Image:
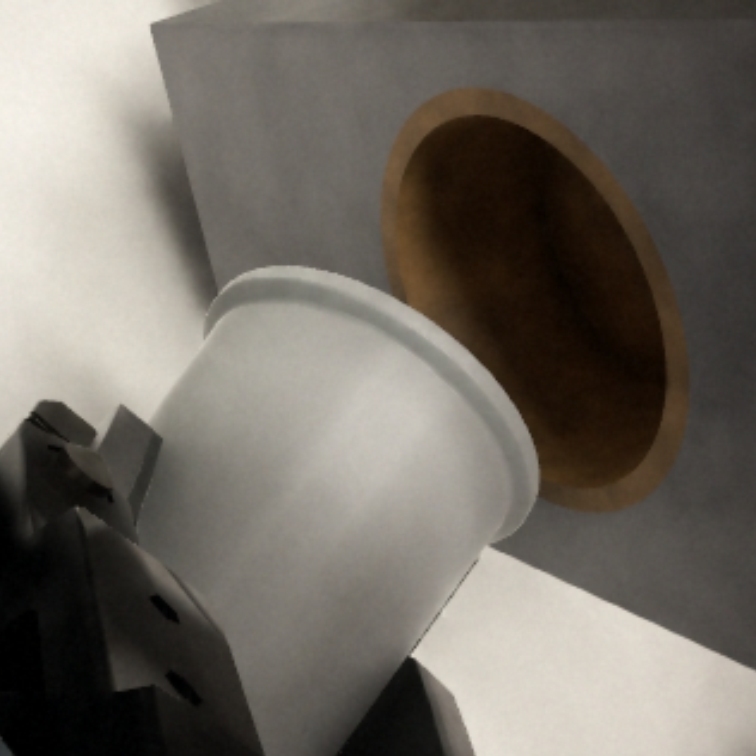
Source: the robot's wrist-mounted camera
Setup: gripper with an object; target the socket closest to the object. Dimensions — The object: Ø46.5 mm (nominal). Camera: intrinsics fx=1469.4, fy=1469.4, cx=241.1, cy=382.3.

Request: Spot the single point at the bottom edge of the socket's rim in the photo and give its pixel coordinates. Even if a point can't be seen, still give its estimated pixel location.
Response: (604, 486)
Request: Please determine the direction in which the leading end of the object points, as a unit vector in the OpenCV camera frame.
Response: [0.54, -0.69, 0.48]
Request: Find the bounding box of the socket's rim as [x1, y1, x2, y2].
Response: [396, 115, 666, 488]
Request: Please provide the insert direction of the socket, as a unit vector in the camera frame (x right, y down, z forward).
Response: [0.84, -0.37, 0.40]
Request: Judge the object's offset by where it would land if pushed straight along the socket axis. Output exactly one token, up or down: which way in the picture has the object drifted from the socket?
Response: down
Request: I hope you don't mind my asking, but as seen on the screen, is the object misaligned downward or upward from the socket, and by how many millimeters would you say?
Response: Downward, 3 mm
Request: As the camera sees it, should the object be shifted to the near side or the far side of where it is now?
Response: the near side
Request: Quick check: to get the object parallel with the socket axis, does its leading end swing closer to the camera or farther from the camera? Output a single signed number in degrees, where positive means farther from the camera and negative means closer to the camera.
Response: -7
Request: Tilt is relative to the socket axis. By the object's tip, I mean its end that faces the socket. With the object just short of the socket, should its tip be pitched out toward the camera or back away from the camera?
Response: Out toward the camera
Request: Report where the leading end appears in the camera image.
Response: (369, 406)
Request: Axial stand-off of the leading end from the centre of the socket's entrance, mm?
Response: 17 mm
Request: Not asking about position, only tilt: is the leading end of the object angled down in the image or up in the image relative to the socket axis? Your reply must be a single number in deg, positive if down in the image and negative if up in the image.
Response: -24
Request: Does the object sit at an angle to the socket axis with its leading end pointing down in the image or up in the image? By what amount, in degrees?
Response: Up, 24 degrees
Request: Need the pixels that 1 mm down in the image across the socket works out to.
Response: 8.3
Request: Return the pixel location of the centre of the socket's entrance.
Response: (517, 306)
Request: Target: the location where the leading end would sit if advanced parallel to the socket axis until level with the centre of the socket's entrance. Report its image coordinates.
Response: (477, 355)
